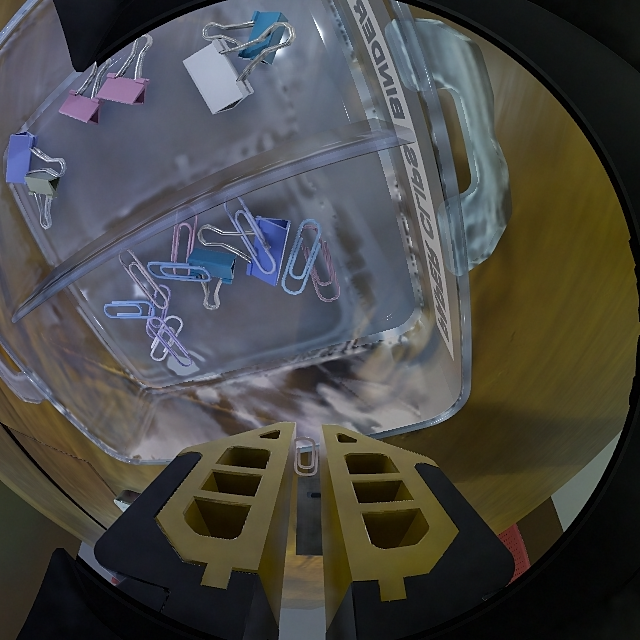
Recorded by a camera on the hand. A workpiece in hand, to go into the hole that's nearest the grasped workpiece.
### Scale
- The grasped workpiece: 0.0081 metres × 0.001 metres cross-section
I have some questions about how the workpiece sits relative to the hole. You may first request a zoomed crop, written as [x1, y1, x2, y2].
[250, 410, 350, 510]
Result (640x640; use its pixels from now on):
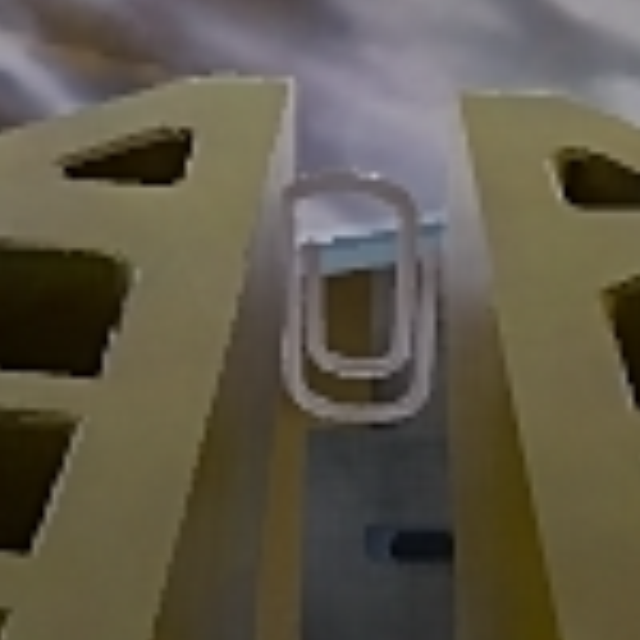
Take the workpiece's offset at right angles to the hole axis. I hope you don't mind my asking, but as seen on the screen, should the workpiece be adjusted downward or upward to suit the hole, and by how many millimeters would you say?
Downward, 7 mm
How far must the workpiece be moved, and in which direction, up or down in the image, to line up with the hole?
7 mm down
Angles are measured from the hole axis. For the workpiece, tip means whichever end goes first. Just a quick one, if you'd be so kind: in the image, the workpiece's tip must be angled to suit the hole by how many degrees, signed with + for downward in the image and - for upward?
-18°
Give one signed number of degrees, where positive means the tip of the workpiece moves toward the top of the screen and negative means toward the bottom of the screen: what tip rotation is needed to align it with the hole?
18
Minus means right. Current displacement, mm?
5 mm
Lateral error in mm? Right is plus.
-5 mm
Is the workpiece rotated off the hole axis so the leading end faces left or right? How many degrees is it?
6 degrees left
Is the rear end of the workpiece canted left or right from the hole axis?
Right
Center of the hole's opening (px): (442, 542)
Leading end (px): (356, 417)
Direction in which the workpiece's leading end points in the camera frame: [-0.04, 0.78, 0.62]
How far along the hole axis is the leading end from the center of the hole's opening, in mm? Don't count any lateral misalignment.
Hard to tell from nearly end-on: roughly 0 to 7 mm. A side view would settle it.
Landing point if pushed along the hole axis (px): (361, 420)
